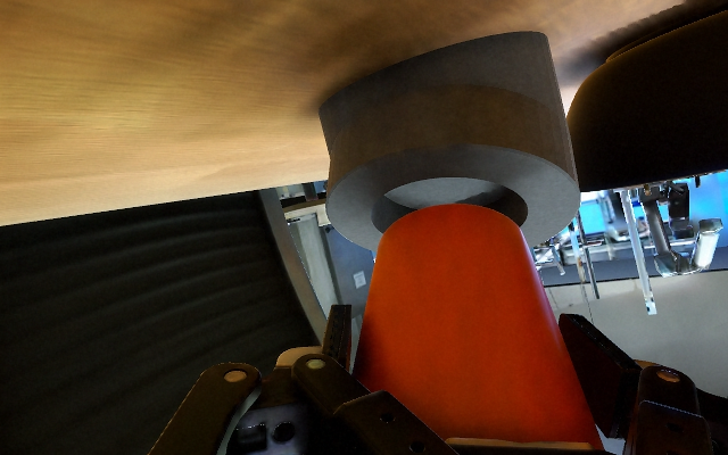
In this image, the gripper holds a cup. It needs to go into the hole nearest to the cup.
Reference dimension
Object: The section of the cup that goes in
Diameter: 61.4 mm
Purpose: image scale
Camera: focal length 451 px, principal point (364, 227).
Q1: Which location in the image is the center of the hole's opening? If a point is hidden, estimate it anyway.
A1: (447, 218)
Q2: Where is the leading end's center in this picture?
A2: (449, 244)
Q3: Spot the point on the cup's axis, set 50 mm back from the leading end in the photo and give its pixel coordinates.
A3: (458, 367)
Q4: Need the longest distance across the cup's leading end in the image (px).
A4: 139 px
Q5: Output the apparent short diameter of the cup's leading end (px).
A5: 77 px
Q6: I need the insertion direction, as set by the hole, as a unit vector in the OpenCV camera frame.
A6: [0.06, -0.90, 0.43]
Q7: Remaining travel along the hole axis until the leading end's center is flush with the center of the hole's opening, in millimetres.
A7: 15.4 mm
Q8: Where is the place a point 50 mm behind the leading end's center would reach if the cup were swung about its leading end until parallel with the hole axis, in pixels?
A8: (452, 374)
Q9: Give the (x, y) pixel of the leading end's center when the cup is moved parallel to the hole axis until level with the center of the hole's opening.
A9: (448, 210)
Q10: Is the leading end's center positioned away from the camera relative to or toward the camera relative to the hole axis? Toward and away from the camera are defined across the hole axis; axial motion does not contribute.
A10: toward
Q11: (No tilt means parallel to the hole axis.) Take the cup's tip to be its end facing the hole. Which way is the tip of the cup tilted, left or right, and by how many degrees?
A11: Left, 2 degrees
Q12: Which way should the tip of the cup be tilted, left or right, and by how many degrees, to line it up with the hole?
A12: Right, 2 degrees
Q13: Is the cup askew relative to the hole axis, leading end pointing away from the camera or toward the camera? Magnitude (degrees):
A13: away, 11°
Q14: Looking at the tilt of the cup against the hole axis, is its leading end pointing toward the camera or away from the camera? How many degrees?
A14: away, 11°
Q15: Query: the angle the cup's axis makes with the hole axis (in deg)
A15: 11°
